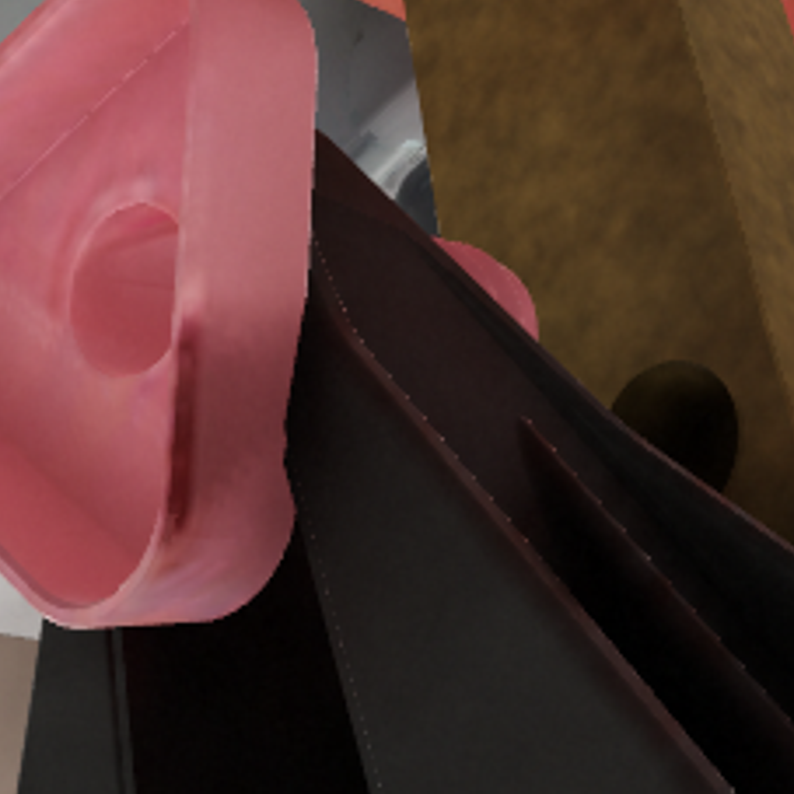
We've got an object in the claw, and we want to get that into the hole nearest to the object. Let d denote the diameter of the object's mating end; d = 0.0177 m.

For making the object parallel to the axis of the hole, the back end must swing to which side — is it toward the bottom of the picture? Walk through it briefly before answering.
Leading end at (480, 340)
50 mm back along its center line: (77, 282)
If it were straight, that would be at (54, 169)
The difference has a component of 96.5 px toward the bottom of the picture
At about 13.3 px/mm, that's 96.5 / 13.3 = 7.3 mm
Its back end leans asin(7.3 / 50) = 8° that way, so its leading end points toward the top of the picture
Final answer: No
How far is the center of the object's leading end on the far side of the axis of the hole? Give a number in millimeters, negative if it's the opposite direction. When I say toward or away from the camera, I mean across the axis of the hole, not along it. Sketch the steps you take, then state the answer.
Leading end at (480, 340), hole at (665, 445)
Gap along the axis ≈ 24.7 mm
Pushed straight in, it lands at (633, 401)
Its miss has a component of 45.7 px further from the camera
Scale that way ≈ 7.24 px/mm
Offset = 45.7 / 7.24 = 6.3 mm
Final answer: 6.3
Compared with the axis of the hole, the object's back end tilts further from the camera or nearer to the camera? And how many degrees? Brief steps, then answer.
If it were straight, the object would be seen about 46° from end-on
It's seen about 38° from end-on
Its back end leans 46 - 38 = 8° nearer to the camera, so its leading end points further from the camera
Final answer: Nearer, 8 degrees
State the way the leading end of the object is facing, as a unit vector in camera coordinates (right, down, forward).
[0.55, 0.21, 0.81]
